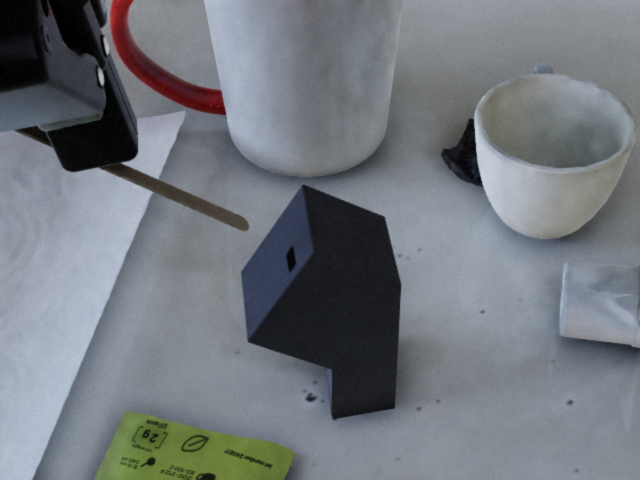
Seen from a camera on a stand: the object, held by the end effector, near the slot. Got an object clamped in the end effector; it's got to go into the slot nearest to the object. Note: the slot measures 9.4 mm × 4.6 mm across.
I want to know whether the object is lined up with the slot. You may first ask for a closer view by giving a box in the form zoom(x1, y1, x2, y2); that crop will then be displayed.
zoom(180, 140, 370, 330)
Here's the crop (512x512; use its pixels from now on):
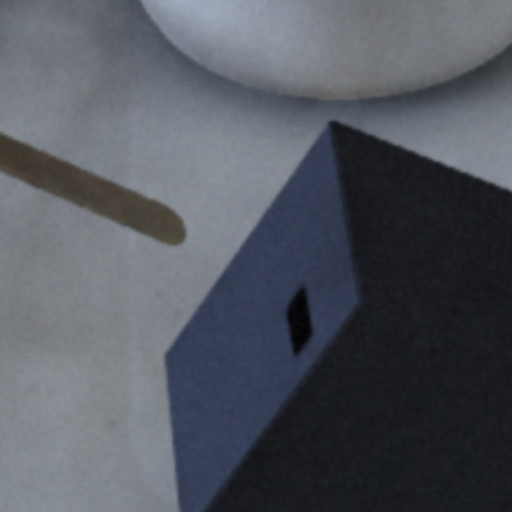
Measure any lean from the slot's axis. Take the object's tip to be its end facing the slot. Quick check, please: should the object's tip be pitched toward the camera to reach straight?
Yes
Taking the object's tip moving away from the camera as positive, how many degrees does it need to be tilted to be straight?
-10.2°
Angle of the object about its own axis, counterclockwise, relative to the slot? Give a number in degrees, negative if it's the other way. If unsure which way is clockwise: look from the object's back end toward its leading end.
-2.5
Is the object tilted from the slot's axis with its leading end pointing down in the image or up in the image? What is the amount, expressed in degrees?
3.0 degrees down
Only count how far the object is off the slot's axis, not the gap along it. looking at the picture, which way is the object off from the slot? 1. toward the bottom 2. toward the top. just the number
2
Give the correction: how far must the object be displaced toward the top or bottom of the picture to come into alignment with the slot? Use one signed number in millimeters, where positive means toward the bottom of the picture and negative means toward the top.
+5.2 mm
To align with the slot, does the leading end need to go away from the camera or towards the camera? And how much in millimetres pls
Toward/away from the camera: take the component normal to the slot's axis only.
0.1 mm away
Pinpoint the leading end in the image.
x=182, y=231
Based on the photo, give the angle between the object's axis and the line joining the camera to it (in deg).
59.2
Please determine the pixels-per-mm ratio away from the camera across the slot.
3.3
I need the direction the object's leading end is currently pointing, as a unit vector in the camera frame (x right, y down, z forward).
[0.75, 0.34, 0.56]
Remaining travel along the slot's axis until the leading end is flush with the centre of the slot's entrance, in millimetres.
18.1 mm
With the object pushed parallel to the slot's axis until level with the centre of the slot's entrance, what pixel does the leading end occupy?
x=314, y=281
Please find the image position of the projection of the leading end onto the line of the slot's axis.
x=166, y=273
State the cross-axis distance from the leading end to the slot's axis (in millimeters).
5.2
